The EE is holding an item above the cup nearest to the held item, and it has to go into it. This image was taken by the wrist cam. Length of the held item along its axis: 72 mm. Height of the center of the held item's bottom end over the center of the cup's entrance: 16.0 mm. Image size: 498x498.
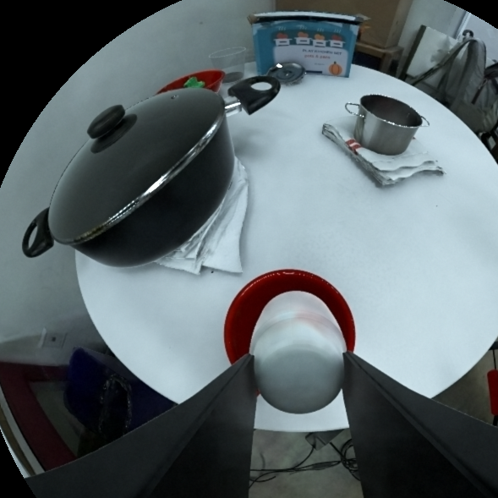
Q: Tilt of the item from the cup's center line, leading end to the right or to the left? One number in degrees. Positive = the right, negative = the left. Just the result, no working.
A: -1

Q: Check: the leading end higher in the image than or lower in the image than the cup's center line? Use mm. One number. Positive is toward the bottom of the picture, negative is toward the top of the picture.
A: -1

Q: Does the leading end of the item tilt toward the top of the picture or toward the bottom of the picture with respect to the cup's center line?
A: Up
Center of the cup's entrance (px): (289, 332)
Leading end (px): (296, 327)
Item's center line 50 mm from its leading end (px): (299, 368)
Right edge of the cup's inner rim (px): (350, 332)
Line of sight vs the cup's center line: 6°
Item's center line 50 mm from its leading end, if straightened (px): (296, 311)
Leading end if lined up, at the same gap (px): (289, 329)
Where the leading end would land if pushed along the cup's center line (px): (296, 330)
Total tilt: 27°
